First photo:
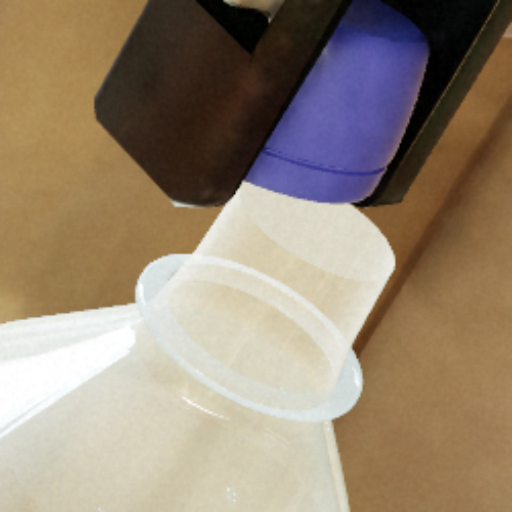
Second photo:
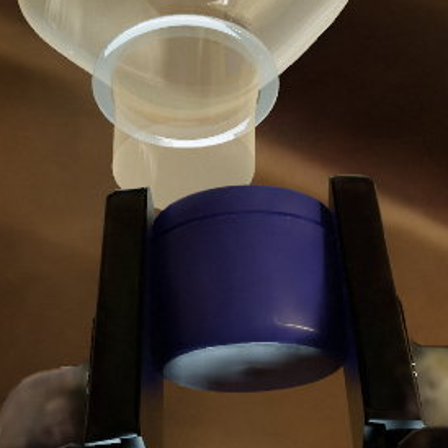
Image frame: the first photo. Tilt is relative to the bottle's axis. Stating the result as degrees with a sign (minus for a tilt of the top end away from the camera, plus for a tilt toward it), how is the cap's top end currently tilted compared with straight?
-6°
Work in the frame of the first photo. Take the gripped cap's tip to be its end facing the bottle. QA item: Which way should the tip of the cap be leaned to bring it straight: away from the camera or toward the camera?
The tip should be leaned 6° away from the camera.
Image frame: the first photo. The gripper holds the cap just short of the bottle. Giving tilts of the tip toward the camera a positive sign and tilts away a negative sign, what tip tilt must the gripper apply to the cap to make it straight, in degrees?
-6°
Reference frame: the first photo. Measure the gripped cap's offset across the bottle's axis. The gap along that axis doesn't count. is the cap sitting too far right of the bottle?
no
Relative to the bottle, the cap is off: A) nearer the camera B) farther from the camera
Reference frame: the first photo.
A
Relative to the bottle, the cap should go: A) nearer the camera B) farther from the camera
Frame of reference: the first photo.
B
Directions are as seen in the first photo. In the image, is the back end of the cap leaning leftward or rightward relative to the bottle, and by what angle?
Leftward, 9°
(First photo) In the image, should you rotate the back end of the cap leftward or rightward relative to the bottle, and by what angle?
Rightward, 9°
